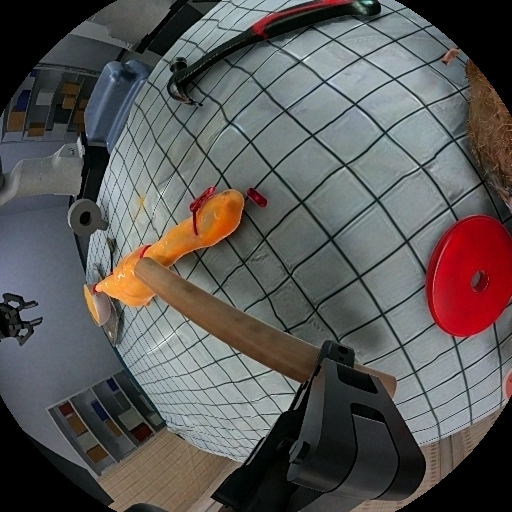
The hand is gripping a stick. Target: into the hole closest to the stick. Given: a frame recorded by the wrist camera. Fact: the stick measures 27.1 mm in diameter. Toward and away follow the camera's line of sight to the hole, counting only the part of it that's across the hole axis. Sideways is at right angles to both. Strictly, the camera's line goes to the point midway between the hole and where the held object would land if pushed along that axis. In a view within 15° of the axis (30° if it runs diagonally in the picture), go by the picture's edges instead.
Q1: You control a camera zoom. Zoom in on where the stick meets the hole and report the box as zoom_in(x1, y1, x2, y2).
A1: zoom_in(20, 160, 220, 360)
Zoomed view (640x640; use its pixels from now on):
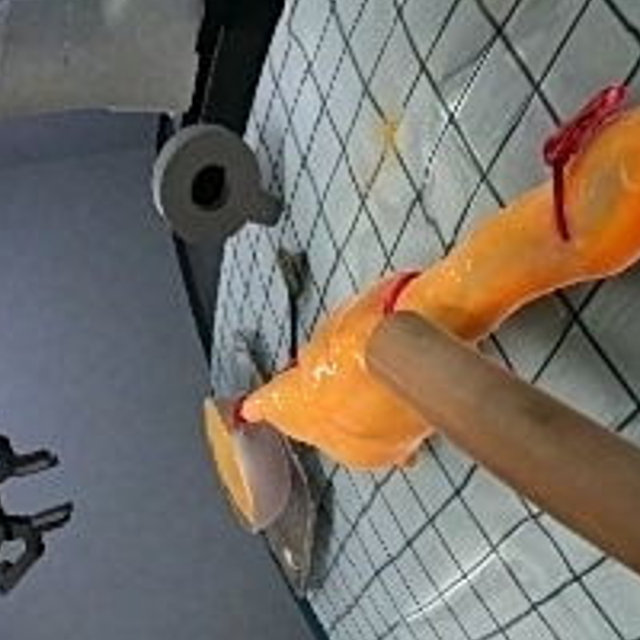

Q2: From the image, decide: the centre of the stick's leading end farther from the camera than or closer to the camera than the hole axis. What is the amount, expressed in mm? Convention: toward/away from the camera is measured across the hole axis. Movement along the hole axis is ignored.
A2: Can't tell exactly from this view: somewhere between 10.0 mm closer and 0.0 mm. I'd look again from closer, or from another side.
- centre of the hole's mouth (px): (211, 188)
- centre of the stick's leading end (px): (397, 347)
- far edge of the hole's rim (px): (226, 202)
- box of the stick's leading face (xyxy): [362, 307, 430, 385]
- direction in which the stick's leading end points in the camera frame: [-0.86, -0.34, 0.39]
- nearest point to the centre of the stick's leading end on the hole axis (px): (400, 348)
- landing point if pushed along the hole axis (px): (209, 187)
